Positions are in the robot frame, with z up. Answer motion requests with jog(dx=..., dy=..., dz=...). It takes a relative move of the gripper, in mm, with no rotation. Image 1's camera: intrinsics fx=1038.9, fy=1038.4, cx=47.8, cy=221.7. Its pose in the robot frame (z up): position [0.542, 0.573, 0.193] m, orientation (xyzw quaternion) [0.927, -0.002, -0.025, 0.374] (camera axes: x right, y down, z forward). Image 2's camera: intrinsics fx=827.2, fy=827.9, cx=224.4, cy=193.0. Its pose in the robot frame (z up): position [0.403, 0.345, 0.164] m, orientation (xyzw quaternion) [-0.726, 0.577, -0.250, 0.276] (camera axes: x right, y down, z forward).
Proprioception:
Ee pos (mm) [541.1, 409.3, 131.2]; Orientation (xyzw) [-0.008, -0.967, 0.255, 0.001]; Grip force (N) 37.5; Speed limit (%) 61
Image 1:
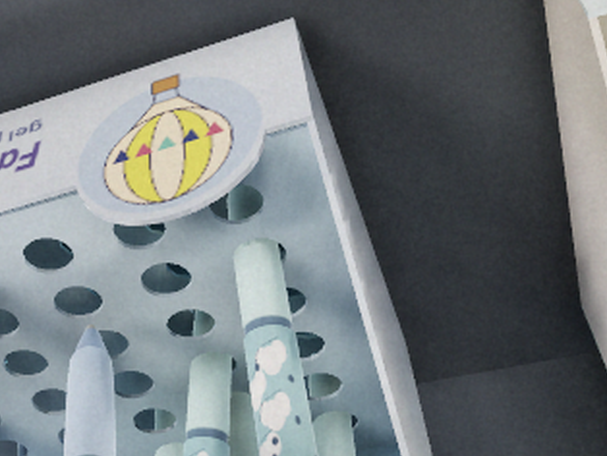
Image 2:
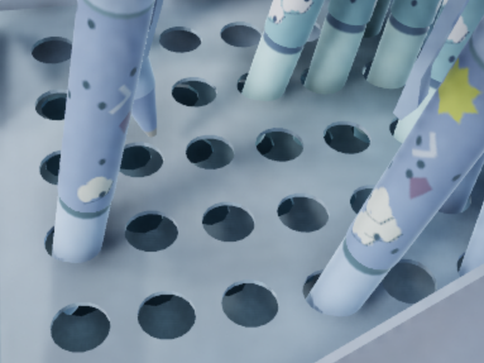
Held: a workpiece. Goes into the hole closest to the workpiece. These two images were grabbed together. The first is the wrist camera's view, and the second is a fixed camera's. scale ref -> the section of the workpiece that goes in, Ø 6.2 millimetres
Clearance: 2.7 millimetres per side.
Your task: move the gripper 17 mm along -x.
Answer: jog(dx=-17.0, dy=0.0, dz=0.0)
